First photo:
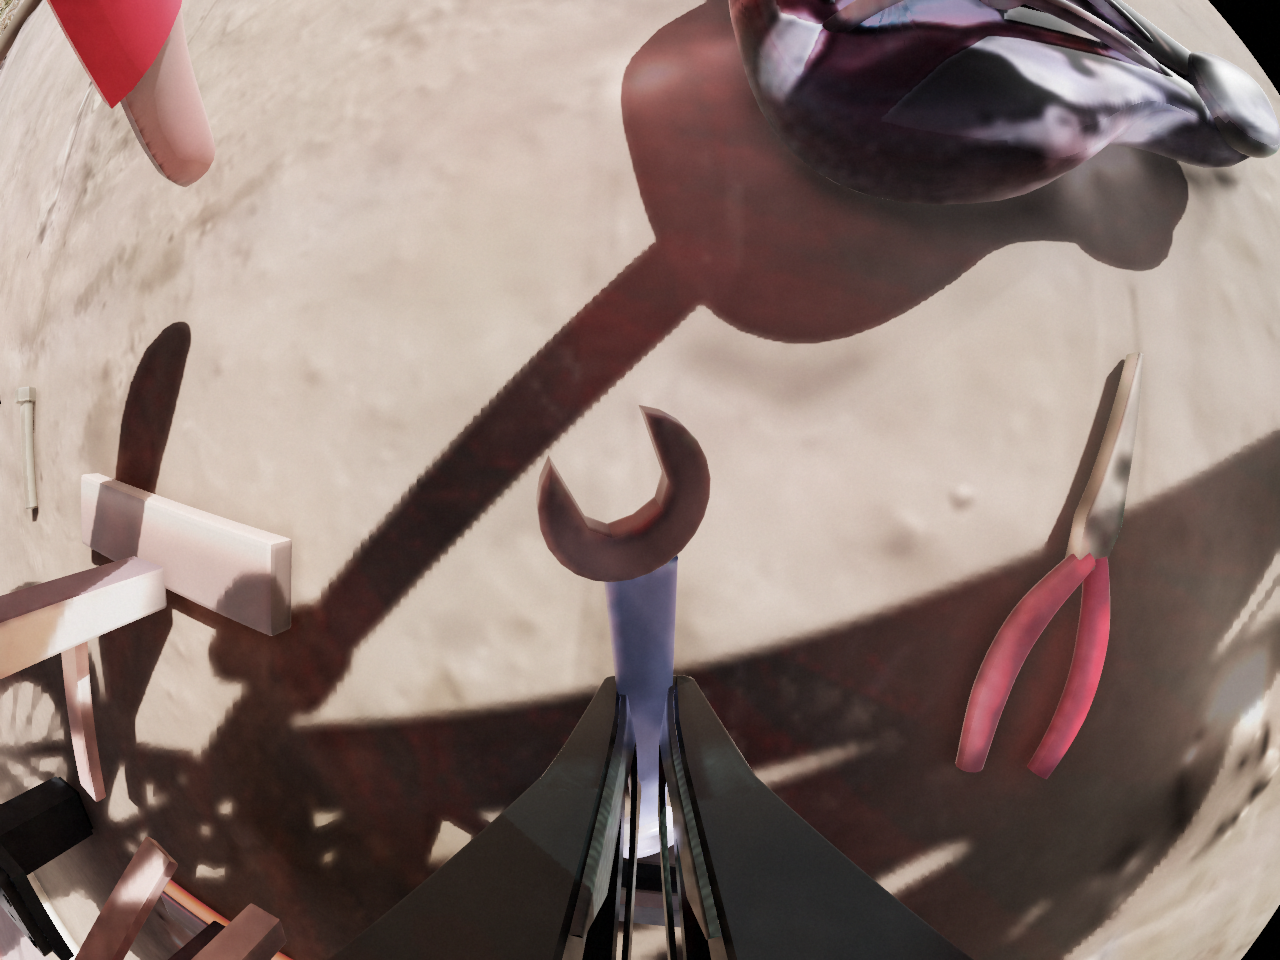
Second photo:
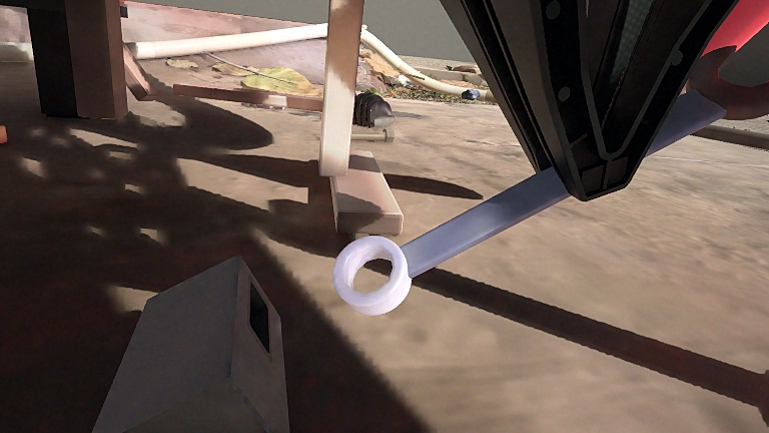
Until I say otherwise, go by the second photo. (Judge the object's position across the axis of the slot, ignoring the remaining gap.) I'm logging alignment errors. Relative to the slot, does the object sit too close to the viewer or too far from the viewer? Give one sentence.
It sits too far from the viewer.

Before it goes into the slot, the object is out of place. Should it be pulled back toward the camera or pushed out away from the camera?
Pulled back

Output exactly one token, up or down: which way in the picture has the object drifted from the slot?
down

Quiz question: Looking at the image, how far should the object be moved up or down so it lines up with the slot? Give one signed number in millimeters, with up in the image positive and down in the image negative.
+3.6 mm
